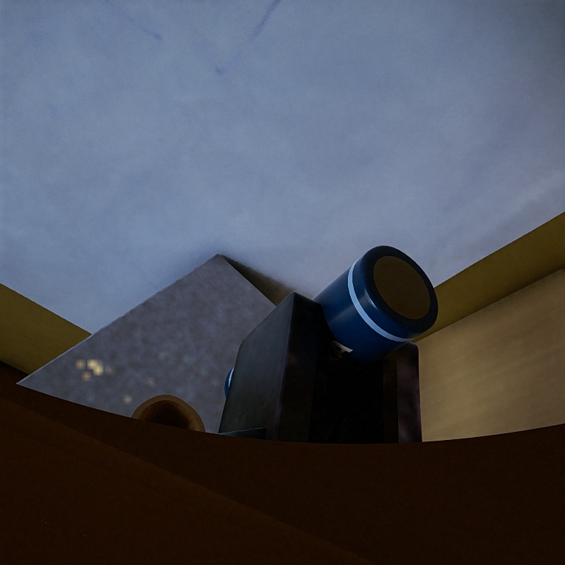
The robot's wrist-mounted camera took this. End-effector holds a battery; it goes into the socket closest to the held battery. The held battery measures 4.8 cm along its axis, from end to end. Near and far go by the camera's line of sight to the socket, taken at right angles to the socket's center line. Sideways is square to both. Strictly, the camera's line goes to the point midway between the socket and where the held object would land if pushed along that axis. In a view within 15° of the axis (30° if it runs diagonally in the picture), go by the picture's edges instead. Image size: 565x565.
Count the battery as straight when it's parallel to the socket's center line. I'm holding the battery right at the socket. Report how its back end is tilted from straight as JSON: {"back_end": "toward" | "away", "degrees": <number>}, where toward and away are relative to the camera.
{"back_end": "toward", "degrees": 5}

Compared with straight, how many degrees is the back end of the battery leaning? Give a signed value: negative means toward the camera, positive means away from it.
-5°

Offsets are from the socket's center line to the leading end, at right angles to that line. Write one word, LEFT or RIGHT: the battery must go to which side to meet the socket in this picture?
LEFT

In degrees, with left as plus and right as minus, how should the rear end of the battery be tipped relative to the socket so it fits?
+6°

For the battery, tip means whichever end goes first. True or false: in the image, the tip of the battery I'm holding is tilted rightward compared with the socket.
False

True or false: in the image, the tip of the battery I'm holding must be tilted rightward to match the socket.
True
